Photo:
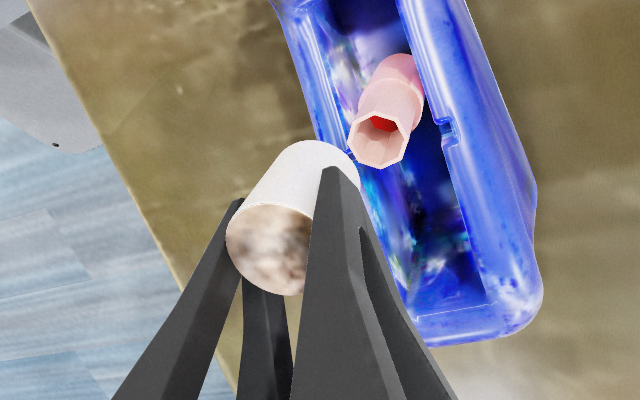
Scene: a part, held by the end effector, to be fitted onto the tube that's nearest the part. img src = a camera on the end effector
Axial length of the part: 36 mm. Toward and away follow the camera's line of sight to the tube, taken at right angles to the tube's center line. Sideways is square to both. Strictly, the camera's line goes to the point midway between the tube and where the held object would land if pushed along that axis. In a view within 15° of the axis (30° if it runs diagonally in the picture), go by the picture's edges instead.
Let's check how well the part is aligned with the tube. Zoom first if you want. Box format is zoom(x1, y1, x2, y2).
zoom(260, 80, 480, 300)
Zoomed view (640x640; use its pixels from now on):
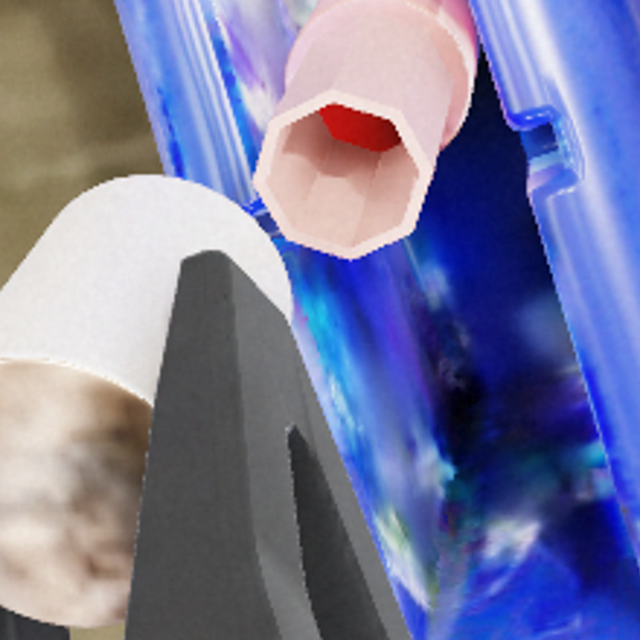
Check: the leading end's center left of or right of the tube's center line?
left
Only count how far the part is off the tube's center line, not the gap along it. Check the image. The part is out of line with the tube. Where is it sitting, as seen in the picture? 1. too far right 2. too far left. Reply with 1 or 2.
2
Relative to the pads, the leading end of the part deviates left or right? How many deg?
0 degrees
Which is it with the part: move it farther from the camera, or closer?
Move it closer to the camera, 6.3 mm.
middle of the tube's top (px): (341, 177)
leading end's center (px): (163, 294)
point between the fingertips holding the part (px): (99, 328)
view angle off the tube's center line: 23 degrees
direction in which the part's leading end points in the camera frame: [0.24, -0.48, 0.84]
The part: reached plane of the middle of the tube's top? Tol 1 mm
no
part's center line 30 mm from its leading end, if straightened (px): (73, 454)
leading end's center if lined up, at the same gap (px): (295, 294)
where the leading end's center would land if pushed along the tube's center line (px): (228, 179)
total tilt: 1 degree
